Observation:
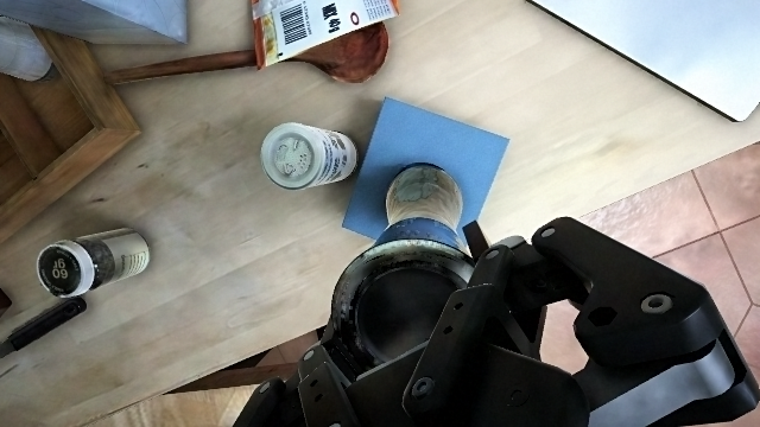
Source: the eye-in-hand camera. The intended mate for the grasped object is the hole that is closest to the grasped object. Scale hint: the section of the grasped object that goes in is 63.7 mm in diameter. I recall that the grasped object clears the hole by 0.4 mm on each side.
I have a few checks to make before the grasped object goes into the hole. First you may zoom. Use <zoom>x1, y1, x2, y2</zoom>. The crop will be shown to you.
<zoom>340, 160, 560, 380</zoom>
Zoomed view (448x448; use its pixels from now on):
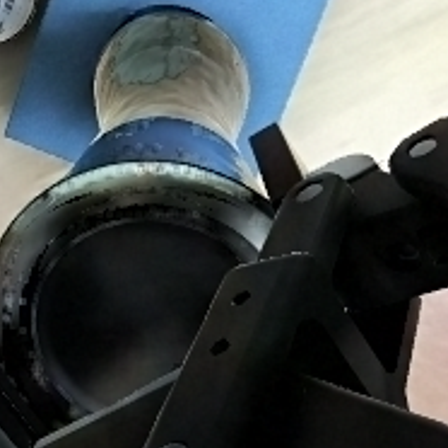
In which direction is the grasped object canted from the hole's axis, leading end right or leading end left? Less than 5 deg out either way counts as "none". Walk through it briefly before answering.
Leading end at [171, 87]
50 mm back along its center line: [170, 120]
If it were straight, that would be at [162, 103]
The difference has a component of 7.8 px right
At about 2.86 px/mm, that's 7.8 / 2.86 = 2.7 mm
Its tail end leans asin(2.7 / 50) = 3° that way, so its leading end points left
Final answer: none
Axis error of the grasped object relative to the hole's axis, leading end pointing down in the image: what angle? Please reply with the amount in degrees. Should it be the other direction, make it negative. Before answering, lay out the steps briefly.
Leading end at [171, 87]
50 mm back along its center line: [170, 120]
If it were straight, that would be at [162, 103]
The difference has a component of 17.7 px down in the image
At about 2.84 px/mm, that's 17.7 / 2.84 = 6.2 mm
Its tail end leans asin(6.2 / 50) = 7° that way, so its leading end points up in the image
Final answer: -7
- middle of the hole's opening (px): [164, 80]
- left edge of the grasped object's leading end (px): [94, 86]
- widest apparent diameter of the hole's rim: 153 px
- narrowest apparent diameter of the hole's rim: 149 px
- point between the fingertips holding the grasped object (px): [153, 231]
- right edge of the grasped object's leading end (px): [250, 87]
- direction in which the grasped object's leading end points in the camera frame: [0.11, -0.26, 0.96]
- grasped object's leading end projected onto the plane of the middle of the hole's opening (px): [172, 84]
